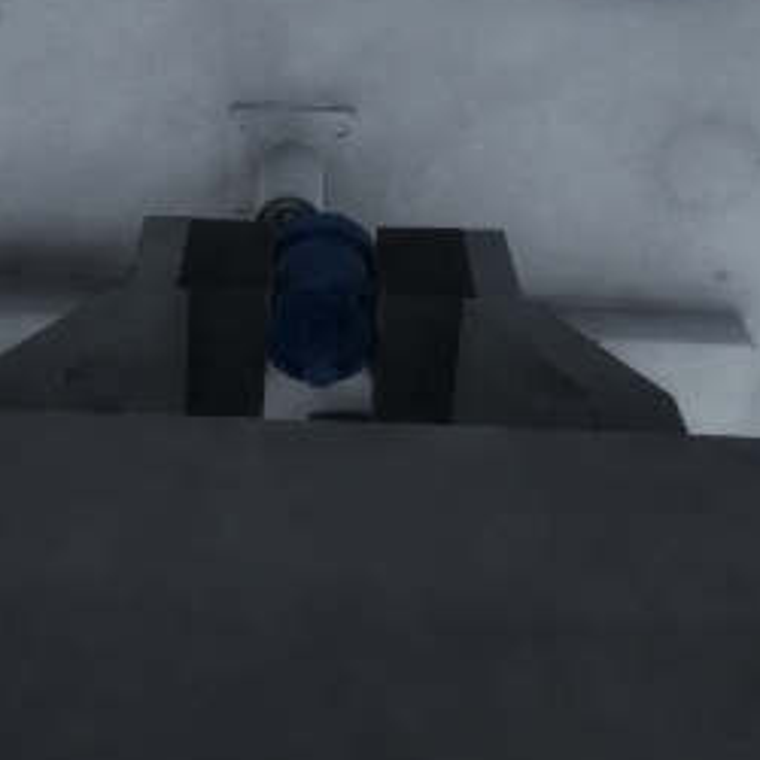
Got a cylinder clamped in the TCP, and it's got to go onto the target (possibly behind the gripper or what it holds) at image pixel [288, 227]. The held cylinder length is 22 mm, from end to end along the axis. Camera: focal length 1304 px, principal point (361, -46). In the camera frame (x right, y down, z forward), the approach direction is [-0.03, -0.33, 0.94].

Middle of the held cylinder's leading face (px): (319, 262)
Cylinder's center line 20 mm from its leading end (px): (319, 362)
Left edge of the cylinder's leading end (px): (260, 261)
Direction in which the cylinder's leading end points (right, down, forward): [-0.03, -0.31, 0.95]
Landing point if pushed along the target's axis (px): (319, 241)
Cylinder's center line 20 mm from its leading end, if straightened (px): (319, 365)

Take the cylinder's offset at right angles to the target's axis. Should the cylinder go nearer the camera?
Yes

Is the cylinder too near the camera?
No

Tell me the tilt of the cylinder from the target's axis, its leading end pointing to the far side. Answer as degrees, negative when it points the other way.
1.2
